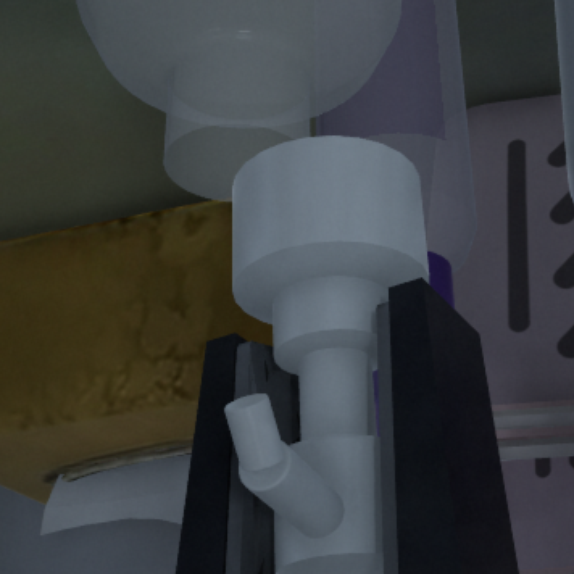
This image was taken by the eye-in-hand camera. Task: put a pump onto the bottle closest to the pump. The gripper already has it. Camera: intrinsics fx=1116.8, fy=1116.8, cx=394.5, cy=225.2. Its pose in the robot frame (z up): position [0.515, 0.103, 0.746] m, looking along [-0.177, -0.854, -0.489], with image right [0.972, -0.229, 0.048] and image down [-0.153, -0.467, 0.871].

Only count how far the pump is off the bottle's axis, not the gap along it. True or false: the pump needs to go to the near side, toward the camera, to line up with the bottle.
True
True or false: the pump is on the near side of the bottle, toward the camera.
False
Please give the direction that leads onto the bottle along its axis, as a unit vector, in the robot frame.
[0.00, 0.00, -1.00]
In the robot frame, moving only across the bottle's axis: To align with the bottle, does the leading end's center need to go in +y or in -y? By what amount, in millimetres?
+y, 6.9 mm
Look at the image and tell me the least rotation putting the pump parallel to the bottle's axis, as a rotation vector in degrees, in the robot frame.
[3, -2, 0]
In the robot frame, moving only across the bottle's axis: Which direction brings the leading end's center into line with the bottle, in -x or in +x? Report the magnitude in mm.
-x, 10.0 mm
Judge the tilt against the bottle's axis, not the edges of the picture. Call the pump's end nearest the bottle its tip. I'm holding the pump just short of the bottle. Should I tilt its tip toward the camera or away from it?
Toward the camera.
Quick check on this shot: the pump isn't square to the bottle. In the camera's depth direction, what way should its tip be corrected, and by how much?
Toward the camera, 3°
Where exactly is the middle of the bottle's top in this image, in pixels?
[239, 81]
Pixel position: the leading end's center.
[326, 186]
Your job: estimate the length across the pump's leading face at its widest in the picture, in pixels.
188 px
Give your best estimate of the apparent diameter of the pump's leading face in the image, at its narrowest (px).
105 px
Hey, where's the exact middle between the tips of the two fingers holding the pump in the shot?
[343, 344]
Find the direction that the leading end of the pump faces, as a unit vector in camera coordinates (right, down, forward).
[-0.06, -0.85, 0.53]
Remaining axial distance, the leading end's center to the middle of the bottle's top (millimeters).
14.6 mm
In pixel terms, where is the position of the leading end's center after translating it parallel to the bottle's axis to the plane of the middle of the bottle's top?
[324, 97]
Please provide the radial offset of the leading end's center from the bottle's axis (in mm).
12.2 mm
